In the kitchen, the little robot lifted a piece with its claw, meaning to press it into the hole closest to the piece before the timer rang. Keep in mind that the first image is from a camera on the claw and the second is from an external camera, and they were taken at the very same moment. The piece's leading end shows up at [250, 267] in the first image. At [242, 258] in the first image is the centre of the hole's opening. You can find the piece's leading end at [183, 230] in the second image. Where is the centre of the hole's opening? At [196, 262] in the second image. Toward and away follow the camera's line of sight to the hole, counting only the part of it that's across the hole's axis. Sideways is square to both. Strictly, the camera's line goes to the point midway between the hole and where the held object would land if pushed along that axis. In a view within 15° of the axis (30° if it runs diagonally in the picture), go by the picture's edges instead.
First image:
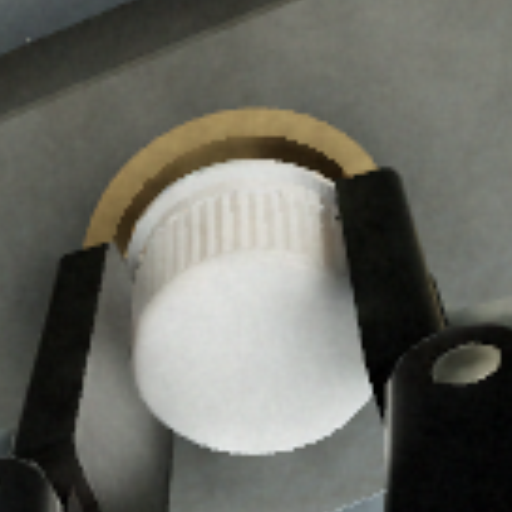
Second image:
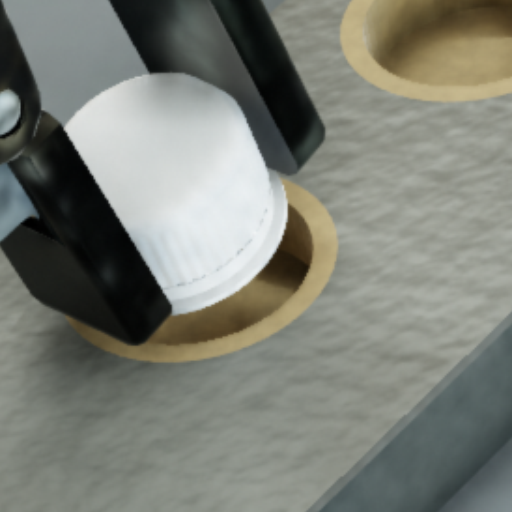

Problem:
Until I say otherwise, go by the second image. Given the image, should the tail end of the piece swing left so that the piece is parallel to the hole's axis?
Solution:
no
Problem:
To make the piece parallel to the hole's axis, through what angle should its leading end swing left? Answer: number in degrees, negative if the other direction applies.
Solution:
7
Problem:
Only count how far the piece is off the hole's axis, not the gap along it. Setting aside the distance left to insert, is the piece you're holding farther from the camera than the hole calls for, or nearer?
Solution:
Farther
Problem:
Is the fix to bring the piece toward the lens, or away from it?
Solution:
Toward the lens, 1 mm.
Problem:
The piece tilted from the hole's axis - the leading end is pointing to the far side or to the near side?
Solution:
far side
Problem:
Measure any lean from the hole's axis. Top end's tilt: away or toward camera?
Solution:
toward
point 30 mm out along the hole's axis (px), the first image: [310, 416]
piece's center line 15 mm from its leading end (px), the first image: [257, 354]
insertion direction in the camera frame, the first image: [-0.19, -0.50, 0.85]
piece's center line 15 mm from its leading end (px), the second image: [147, 155]
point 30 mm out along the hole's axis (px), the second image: [148, 77]
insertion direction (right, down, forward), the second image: [0.22, 0.71, 0.67]
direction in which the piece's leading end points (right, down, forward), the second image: [0.32, 0.57, 0.76]
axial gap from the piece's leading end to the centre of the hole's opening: 5 mm
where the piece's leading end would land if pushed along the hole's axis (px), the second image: [190, 257]
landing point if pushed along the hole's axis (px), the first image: [242, 247]
